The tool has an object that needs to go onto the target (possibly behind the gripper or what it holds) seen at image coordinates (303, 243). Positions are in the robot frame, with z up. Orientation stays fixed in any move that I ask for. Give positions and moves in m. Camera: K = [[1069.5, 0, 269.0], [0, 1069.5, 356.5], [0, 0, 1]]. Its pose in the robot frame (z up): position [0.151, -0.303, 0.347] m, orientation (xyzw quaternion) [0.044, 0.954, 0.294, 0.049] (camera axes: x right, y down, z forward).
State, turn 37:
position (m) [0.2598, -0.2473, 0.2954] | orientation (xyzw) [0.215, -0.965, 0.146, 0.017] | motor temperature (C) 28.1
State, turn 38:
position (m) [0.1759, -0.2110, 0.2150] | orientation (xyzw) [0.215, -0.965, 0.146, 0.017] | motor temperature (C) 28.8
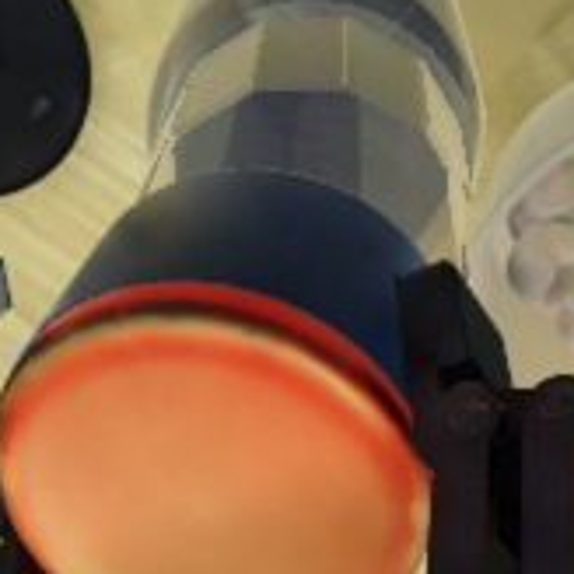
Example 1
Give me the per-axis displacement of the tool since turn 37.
[-0.0839, 0.0363, -0.0804]

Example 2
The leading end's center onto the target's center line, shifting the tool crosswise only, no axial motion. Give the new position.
[0.1688, -0.2237, 0.2150]
